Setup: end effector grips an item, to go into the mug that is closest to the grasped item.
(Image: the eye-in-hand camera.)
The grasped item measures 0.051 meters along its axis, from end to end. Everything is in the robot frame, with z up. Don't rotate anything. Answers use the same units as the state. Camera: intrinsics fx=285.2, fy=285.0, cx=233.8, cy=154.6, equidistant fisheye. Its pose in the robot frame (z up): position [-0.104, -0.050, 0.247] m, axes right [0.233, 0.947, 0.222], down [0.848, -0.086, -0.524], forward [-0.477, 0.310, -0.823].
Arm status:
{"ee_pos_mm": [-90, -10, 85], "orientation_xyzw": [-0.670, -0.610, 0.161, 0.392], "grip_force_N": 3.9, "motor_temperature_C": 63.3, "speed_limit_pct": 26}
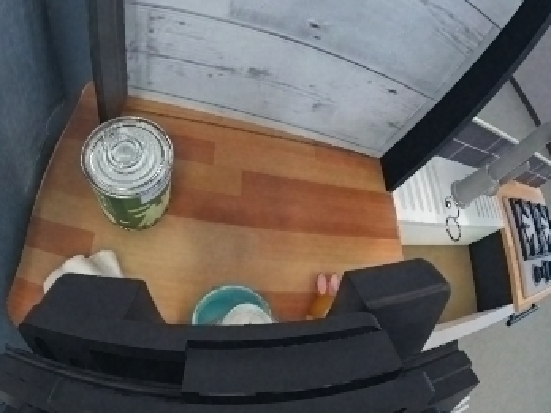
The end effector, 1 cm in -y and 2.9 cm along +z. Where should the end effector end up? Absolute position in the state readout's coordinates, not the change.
[-90, -20, 114]
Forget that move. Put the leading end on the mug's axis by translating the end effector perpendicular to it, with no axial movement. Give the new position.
[-91, -18, 85]
